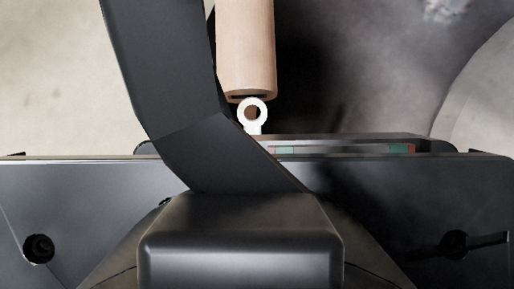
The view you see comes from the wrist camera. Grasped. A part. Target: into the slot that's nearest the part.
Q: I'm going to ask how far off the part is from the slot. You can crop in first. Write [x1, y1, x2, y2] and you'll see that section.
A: [190, 80, 290, 180]
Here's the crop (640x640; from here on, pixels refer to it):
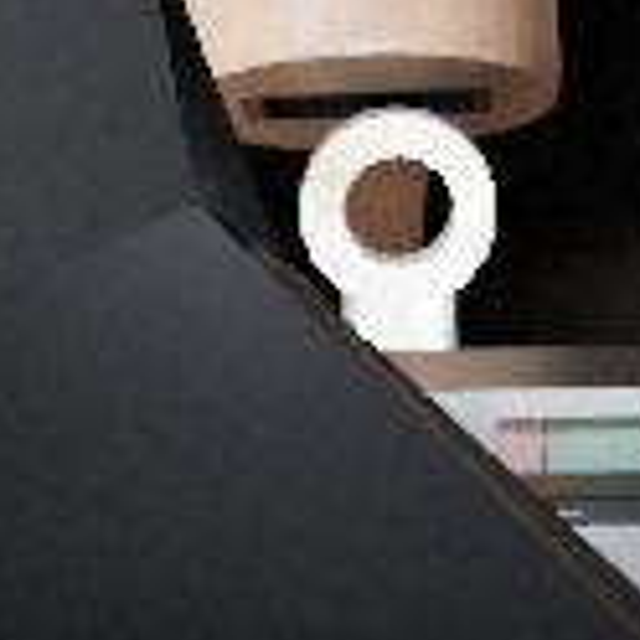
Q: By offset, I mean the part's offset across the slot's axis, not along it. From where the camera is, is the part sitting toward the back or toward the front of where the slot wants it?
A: front
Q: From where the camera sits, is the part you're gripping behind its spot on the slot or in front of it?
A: In front
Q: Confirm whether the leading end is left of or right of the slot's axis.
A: right
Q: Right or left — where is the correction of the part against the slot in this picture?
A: Left
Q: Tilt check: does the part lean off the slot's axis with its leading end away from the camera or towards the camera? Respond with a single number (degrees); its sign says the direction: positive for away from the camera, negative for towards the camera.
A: -21
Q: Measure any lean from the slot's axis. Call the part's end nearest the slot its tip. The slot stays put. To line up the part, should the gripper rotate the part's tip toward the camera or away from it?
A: Rotate the tip 21° away from the camera.
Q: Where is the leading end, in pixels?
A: x=396, y=109
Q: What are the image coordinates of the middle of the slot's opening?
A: x=367, y=105
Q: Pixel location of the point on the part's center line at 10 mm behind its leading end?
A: x=399, y=265
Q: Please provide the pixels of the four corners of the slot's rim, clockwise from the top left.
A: x=257, y=98, x=474, y=89, x=473, y=111, x=264, y=119
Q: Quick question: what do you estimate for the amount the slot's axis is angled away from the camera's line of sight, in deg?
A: 75 deg
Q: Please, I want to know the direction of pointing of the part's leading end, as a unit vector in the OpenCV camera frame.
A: [-0.02, -0.97, -0.24]
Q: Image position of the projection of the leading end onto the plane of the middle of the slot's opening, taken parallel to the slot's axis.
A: x=395, y=83
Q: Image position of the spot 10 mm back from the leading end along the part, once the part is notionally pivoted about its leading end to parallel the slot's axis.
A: x=402, y=265
